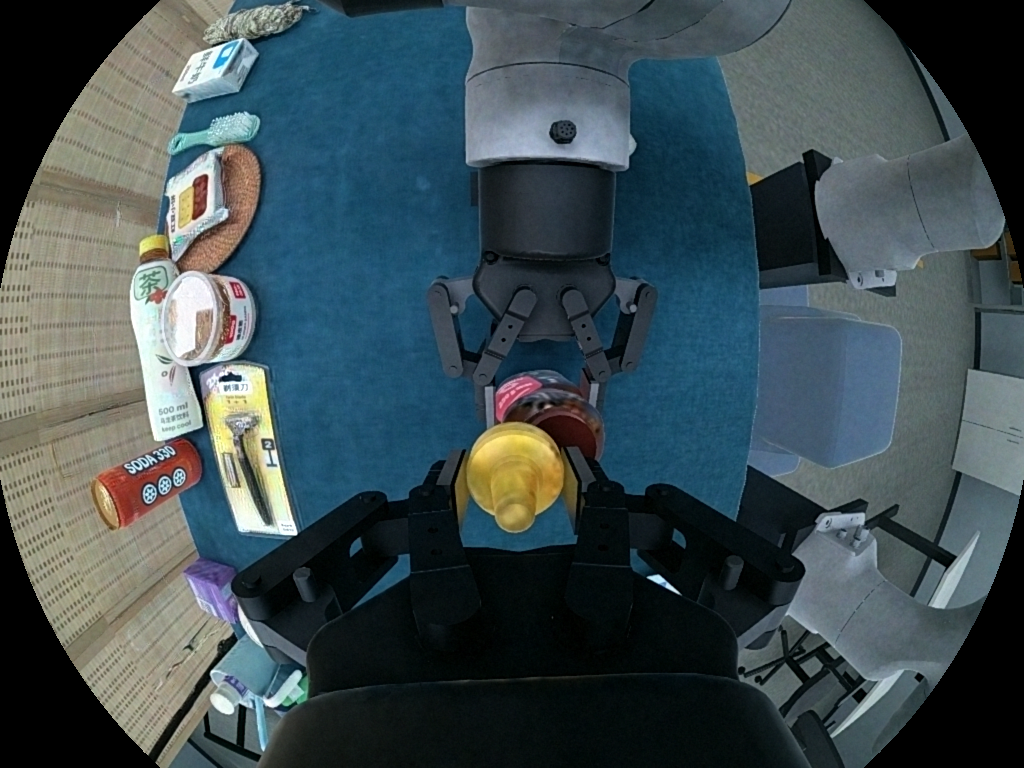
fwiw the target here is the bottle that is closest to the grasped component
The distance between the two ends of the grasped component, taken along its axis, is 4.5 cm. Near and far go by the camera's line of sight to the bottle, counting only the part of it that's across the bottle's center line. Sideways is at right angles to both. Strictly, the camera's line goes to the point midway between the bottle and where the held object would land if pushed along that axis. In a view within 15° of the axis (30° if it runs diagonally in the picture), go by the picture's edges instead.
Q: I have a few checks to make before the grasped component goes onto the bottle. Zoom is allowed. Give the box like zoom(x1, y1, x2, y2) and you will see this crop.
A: zoom(380, 290, 670, 580)
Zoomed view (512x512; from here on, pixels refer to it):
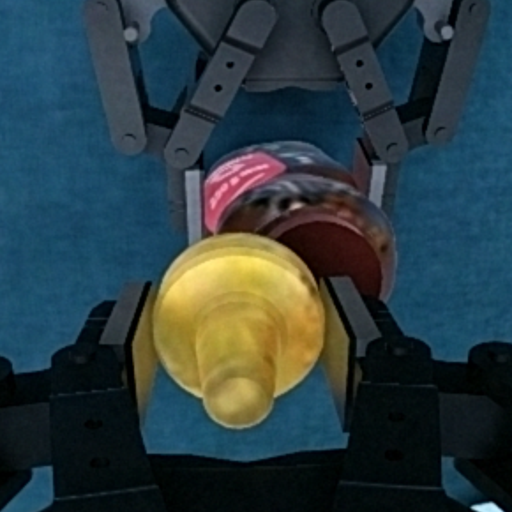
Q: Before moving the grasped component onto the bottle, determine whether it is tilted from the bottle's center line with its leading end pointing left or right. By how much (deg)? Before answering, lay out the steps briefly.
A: Leading end at (238, 310)
30 mm back along its center line: (239, 360)
If it were straight, that would be at (247, 360)
The difference has a component of 7.7 px left
At about 4.7 px/mm, that's 7.7 / 4.7 = 1.6 mm
Its tail end leans asin(1.6 / 30) = 3° that way, so its leading end points right
Final answer: 3 degrees right
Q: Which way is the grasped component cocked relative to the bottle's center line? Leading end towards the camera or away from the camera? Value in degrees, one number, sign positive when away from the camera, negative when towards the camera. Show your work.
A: Leading end at (238, 310)
30 mm back along its center line: (239, 360)
If it were straight, that would be at (247, 360)
The difference has a component of 3.1 px towards the camera
At about 4.19 px/mm, that's 3.1 / 4.19 = 0.7 mm
Its tail end leans asin(0.7 / 30) = 1° that way, so its leading end points away from the camera
Final answer: 1
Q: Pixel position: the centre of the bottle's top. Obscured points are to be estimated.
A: (319, 284)
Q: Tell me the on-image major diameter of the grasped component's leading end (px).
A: 161
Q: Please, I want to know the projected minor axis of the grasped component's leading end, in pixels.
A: 149
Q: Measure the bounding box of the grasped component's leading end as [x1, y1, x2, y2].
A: [158, 231, 319, 381]
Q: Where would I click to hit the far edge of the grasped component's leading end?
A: (265, 377)
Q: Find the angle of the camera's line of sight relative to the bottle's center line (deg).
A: 22
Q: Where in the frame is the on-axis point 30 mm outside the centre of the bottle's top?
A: (342, 326)
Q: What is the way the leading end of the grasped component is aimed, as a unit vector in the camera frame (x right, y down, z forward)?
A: [0.00, -0.14, 0.99]
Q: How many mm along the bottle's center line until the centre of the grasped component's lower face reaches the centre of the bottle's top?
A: 12.5 mm
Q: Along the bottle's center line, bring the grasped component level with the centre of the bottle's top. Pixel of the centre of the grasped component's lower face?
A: (235, 293)
